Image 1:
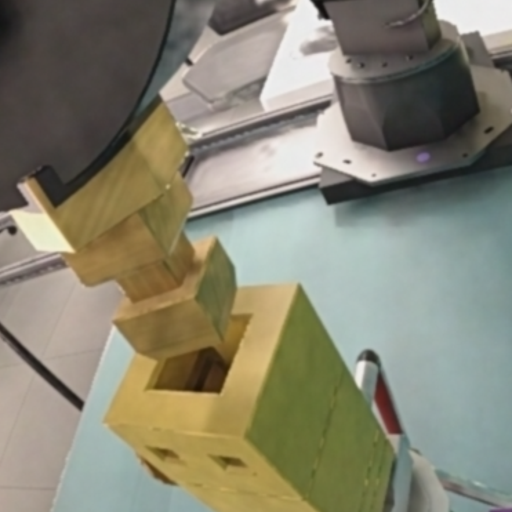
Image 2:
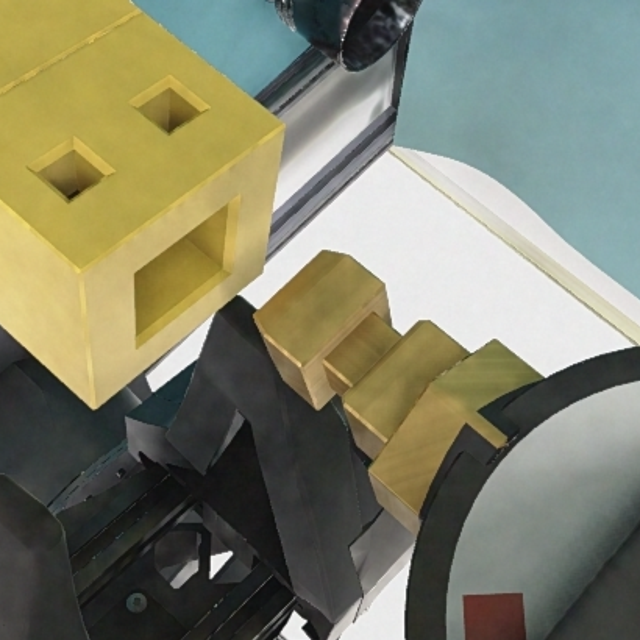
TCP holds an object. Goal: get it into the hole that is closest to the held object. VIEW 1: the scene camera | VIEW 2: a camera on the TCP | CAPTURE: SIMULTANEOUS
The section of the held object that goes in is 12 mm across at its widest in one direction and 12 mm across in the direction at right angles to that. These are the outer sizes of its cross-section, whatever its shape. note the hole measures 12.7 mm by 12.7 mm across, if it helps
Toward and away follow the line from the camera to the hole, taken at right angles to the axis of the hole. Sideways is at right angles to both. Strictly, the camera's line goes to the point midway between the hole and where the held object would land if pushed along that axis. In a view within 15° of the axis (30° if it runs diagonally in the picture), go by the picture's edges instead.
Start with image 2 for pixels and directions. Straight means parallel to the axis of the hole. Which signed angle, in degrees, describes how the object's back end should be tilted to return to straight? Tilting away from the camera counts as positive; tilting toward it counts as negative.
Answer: +7°

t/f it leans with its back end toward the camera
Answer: true

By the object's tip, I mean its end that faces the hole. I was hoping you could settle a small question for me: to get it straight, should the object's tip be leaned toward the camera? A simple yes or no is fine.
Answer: Yes

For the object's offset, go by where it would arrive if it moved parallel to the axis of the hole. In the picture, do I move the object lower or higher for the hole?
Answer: Move it lower in the picture.

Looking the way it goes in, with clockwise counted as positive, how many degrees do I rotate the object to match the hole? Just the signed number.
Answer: +15

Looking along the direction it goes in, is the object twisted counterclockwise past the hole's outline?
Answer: Yes.

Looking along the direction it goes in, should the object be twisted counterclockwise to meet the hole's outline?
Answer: No.

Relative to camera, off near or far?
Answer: Far

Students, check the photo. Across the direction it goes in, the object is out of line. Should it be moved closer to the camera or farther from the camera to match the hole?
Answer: Closer

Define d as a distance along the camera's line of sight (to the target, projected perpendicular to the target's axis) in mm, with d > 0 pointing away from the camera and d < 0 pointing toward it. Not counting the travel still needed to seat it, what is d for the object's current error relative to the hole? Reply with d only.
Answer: 5.1
